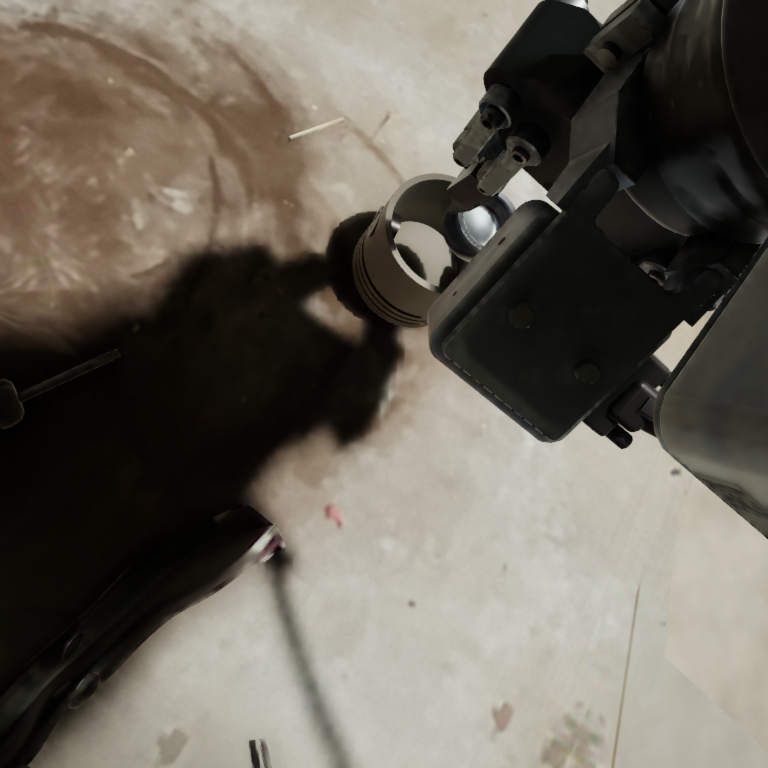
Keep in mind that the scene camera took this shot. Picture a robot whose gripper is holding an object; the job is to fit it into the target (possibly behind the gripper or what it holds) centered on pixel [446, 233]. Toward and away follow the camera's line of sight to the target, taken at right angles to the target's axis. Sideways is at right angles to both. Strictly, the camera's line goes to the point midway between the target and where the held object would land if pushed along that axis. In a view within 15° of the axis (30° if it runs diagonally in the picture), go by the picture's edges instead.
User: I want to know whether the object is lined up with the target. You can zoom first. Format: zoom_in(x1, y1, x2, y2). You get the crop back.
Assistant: zoom_in(340, 130, 570, 360)
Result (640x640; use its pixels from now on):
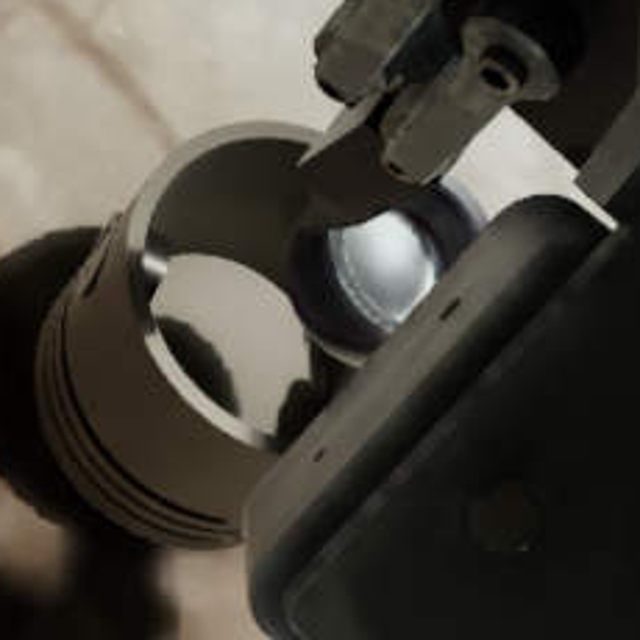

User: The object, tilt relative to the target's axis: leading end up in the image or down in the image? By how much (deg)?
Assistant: 4° up

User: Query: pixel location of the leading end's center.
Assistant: [365, 283]

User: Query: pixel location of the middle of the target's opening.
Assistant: [297, 288]

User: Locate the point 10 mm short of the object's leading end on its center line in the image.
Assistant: [397, 260]

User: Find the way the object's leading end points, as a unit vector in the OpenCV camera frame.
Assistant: [-0.38, 0.16, 0.91]

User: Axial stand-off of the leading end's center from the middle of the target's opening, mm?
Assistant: 18.0 mm

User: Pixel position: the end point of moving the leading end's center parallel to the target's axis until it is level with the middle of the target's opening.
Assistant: [316, 329]

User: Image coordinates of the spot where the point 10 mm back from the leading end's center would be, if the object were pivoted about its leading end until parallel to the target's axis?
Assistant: [395, 255]

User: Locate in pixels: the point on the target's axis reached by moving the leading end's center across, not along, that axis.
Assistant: [345, 240]
